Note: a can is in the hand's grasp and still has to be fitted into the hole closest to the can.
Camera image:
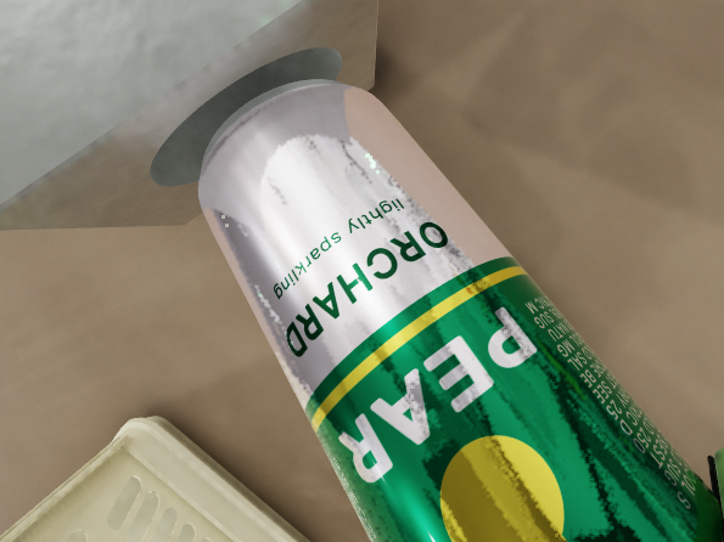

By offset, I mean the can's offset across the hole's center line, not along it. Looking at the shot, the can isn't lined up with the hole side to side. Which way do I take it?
Left
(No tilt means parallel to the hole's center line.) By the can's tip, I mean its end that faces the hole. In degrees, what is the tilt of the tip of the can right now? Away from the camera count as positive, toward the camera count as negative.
+27°
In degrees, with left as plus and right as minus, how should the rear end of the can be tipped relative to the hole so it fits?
-4°
